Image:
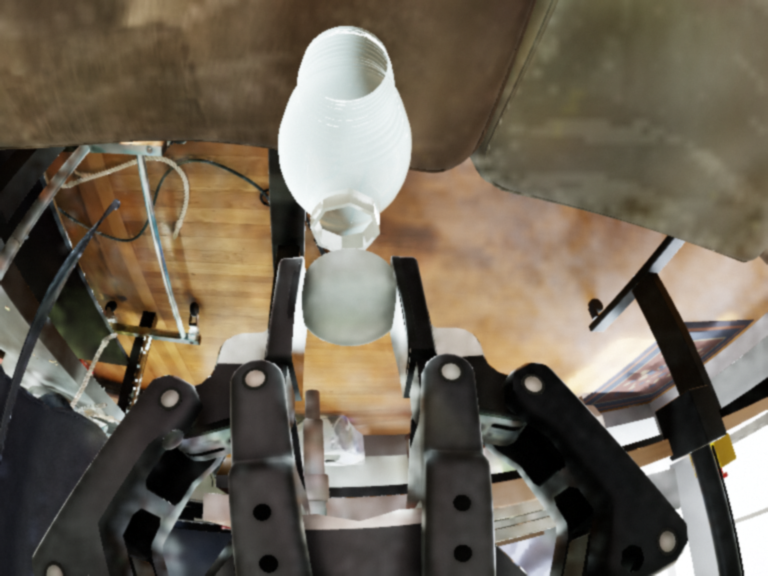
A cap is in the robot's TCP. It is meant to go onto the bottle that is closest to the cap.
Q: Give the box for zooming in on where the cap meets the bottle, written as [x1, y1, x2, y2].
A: [250, 150, 440, 340]
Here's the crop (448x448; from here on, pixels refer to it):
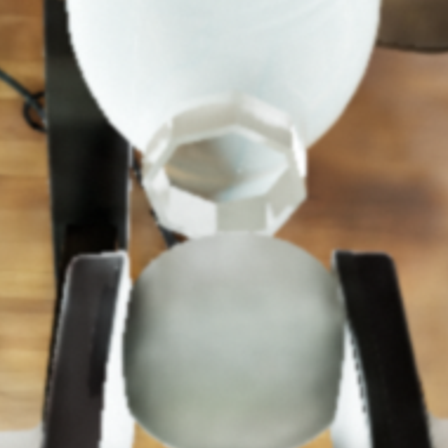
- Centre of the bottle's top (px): [224, 189]
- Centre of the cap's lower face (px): [235, 325]
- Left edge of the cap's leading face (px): [123, 329]
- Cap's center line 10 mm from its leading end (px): [236, 375]
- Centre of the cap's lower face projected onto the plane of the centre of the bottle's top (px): [230, 197]

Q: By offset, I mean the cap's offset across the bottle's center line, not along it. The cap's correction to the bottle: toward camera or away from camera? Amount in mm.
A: Toward camera, 1.7 mm.

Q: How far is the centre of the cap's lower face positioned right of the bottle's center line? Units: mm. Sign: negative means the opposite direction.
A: 0.8

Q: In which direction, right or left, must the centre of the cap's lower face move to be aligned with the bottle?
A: Left

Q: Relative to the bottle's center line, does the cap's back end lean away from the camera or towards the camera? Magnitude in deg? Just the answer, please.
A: Towards, 13°

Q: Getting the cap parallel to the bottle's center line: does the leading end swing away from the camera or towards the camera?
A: Towards
